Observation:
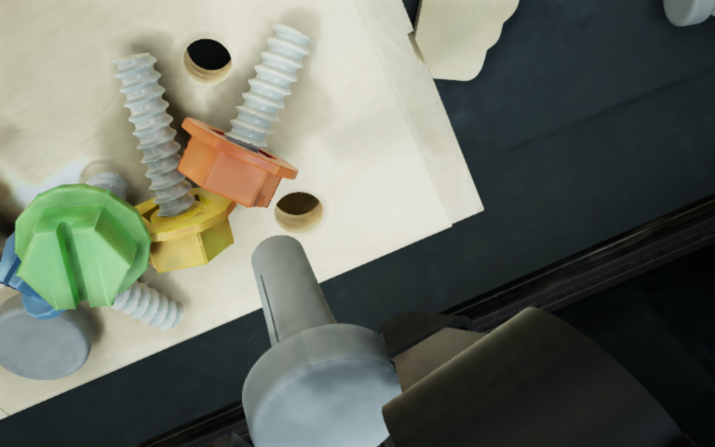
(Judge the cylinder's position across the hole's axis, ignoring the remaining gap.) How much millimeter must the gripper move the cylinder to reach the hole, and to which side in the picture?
7 mm to the right
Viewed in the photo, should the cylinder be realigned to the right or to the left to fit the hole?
Right
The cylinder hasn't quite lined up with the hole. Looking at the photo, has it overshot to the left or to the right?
It has overshot to the left.
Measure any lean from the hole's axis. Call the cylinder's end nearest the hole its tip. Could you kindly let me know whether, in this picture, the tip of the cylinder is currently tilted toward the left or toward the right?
The tip is tilted toward the left.
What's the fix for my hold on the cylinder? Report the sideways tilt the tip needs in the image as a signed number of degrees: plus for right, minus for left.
10°
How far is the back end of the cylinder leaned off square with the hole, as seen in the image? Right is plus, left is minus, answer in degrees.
10°
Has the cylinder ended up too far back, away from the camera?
No
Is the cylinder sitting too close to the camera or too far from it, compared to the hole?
Too close
